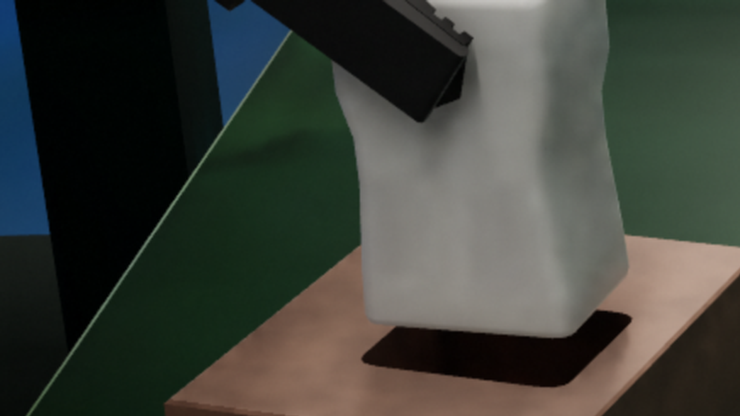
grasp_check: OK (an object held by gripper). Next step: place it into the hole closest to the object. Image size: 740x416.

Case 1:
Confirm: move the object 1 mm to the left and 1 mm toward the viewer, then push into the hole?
No. Roll the object 3 deg clockwise, as seen from its back end. Then make that move, and guide it straight in.
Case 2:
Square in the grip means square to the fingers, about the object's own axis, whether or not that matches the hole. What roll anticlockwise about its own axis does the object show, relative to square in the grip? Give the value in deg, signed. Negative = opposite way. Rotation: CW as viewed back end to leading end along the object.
2
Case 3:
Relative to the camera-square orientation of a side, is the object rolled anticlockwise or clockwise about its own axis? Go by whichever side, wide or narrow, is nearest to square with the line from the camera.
clockwise
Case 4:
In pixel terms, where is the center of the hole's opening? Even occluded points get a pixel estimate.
(497, 338)
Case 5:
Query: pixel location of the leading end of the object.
(499, 299)
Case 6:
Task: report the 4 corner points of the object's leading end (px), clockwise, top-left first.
(361, 327), (433, 259), (634, 272), (569, 343)
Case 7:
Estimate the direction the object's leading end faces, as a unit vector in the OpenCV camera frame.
[0.08, 0.91, 0.41]
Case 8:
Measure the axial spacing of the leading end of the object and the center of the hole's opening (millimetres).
7 mm
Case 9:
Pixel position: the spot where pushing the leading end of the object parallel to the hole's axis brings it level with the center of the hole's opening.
(502, 335)
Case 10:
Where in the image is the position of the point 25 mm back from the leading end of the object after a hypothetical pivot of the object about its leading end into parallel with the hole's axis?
(487, 171)
